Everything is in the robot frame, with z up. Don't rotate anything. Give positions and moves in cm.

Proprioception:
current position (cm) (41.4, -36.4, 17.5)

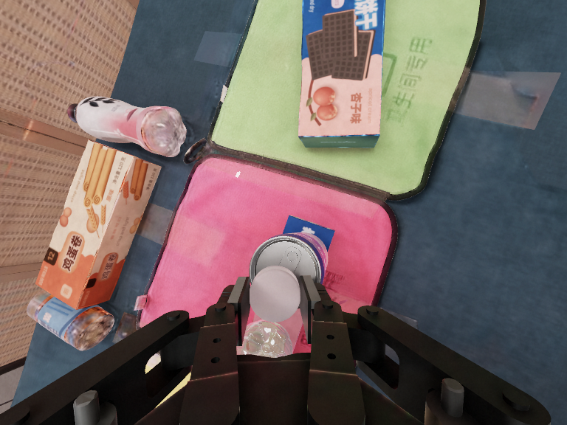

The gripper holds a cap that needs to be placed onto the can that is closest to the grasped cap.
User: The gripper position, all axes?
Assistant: (41.4, -36.4, 17.5)
